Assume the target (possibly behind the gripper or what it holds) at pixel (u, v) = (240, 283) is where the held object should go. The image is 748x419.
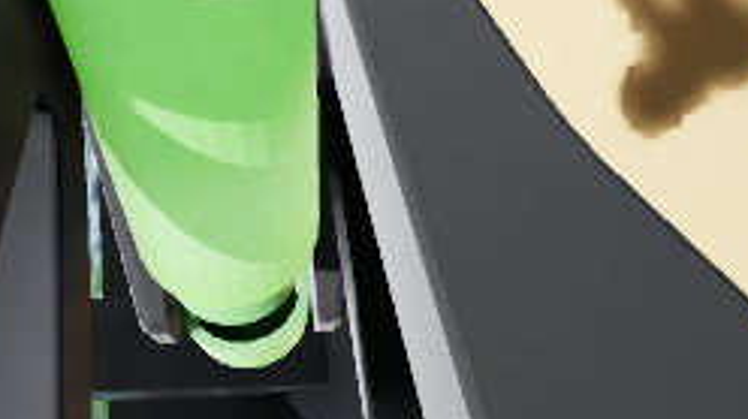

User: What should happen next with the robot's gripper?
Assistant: Tilt the held object's tail end 14 deg down in the image, pivoting on its leading end. Move the held object 0.0018 m up in the image. Then push it straight in.
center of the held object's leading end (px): (233, 262)
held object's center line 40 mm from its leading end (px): (196, 60)
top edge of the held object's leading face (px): (233, 203)
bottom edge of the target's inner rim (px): (240, 343)
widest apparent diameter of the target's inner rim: 120 px
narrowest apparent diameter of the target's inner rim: 116 px
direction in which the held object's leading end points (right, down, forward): [0.09, 0.44, 0.89]
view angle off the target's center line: 9 deg
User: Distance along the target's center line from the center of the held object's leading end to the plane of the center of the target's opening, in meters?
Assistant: Hard to tell from nearly end-on: roughly 0.0210 to 0.0370 m. A side view would settle it.
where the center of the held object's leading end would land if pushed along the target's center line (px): (242, 296)
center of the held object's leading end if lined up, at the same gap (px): (230, 247)
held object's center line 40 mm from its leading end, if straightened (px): (207, 171)
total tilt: 14 deg
